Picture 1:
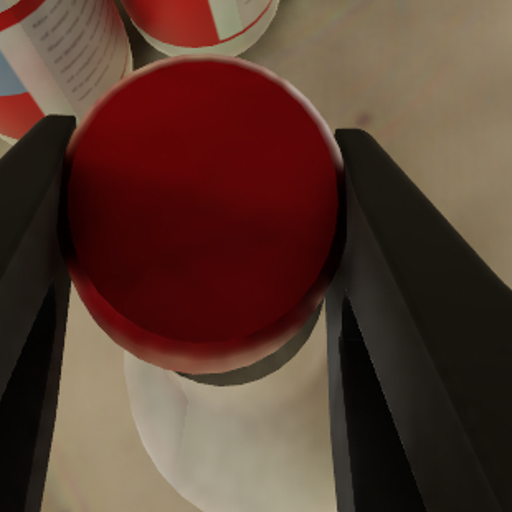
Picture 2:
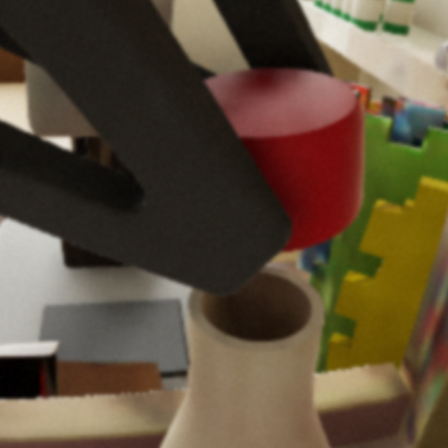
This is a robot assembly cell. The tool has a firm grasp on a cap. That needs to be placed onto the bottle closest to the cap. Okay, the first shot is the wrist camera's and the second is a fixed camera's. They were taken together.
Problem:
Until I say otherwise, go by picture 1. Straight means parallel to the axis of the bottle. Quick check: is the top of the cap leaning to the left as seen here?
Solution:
No.
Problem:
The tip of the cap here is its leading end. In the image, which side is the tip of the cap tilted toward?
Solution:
Left
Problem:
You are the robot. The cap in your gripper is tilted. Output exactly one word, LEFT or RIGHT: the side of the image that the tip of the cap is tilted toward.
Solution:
LEFT
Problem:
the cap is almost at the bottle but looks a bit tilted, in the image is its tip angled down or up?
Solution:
its tip is angled up.
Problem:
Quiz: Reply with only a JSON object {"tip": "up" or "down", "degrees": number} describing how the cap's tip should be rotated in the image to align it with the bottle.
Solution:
{"tip": "down", "degrees": 5}
